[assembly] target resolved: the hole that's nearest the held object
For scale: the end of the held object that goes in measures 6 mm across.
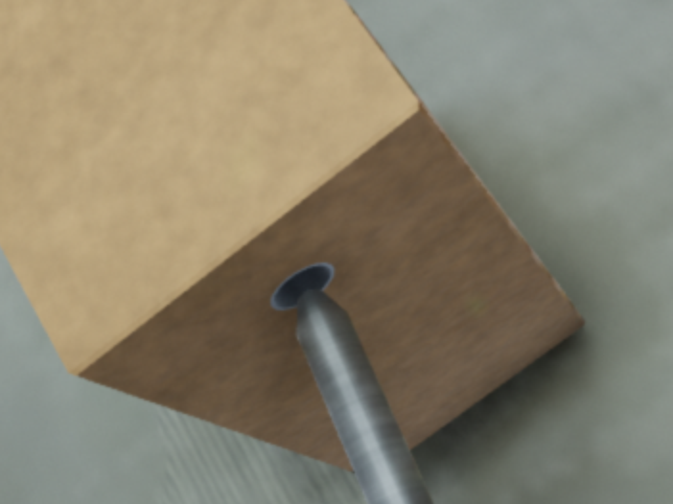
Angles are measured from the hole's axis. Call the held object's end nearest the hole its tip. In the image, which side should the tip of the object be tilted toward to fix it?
Left
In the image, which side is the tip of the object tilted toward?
Right
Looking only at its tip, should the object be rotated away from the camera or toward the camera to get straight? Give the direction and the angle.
Toward the camera, 5°
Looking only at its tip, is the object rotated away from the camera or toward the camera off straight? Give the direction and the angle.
Away from the camera, 5°
